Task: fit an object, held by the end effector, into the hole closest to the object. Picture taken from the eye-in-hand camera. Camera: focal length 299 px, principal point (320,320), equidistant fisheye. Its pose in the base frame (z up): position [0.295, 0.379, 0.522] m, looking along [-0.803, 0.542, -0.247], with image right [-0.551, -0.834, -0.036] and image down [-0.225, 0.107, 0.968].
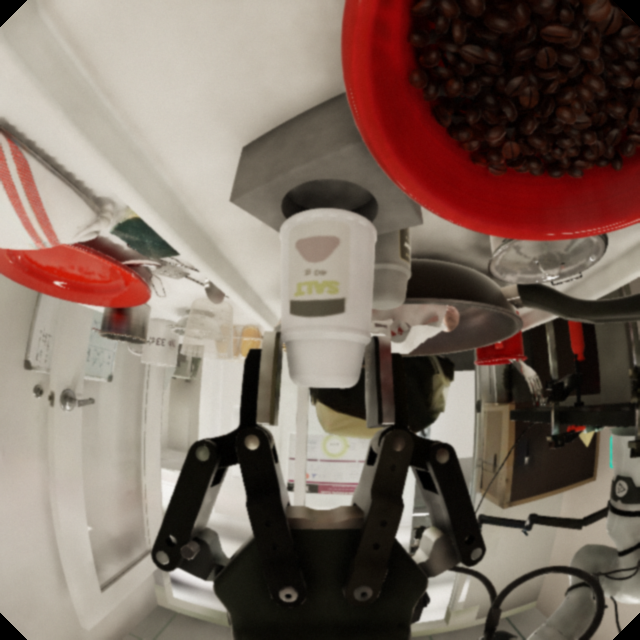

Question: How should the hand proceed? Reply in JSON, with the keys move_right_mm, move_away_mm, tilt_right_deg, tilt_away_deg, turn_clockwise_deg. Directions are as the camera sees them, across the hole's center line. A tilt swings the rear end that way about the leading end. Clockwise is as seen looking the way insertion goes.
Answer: {"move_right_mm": 0.4, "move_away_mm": 0.3, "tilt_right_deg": 0, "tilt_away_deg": -1, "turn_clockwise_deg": 0}

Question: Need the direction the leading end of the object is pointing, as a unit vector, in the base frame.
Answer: [0.02, -0.01, -1.00]

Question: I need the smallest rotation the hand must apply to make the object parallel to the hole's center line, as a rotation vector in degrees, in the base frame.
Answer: [0, 1, 0]

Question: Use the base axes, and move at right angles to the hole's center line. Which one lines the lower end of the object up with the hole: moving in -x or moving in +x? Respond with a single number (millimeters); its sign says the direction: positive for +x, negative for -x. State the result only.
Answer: 0

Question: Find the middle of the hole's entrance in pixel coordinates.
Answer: (329,210)

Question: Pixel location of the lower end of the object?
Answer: (328,234)

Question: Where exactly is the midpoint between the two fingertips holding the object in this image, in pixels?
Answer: (325,337)

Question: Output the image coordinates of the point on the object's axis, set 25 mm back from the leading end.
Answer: (327,283)

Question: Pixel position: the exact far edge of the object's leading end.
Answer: (327,255)

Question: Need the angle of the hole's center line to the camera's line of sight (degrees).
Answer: 55 degrees

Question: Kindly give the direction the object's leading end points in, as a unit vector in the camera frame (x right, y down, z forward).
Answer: [0.03, -0.97, 0.23]

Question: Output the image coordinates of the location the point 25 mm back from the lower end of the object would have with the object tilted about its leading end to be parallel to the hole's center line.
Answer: (326,283)

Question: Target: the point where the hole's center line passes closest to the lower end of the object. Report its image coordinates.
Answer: (329,234)

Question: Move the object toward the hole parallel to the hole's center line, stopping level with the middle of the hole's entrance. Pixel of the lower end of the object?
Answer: (328,210)
